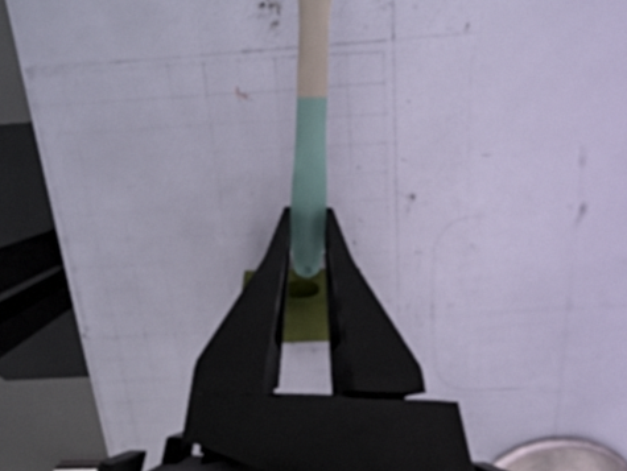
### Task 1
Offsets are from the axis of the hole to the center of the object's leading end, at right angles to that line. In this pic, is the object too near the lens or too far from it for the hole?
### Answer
Too far

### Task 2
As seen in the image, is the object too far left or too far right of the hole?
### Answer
Too far right

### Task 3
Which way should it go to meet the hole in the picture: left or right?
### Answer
Left
